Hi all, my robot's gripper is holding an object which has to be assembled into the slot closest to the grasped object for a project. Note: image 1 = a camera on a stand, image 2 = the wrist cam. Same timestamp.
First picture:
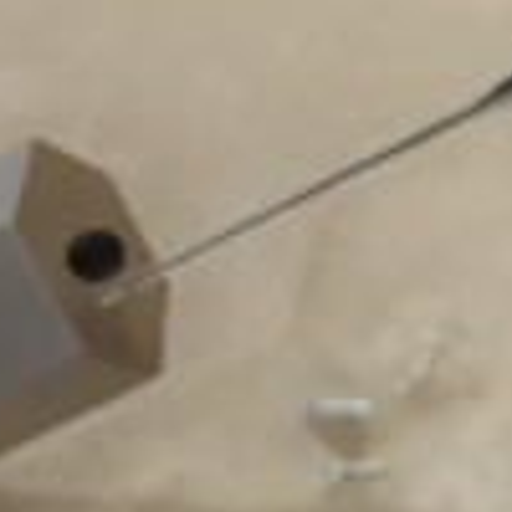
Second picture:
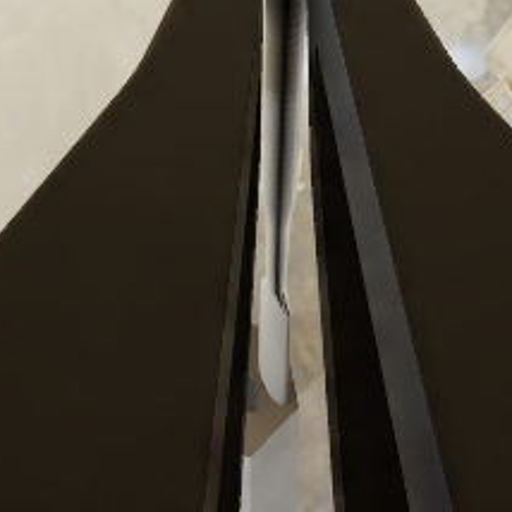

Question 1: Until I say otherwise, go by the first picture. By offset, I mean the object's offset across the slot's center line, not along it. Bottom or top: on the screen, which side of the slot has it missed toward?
bottom
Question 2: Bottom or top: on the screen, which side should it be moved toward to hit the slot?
top
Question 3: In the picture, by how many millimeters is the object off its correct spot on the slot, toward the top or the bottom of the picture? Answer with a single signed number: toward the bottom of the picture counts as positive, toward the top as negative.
+3 mm
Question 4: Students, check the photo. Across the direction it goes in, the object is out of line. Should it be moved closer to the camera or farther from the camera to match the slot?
Farther
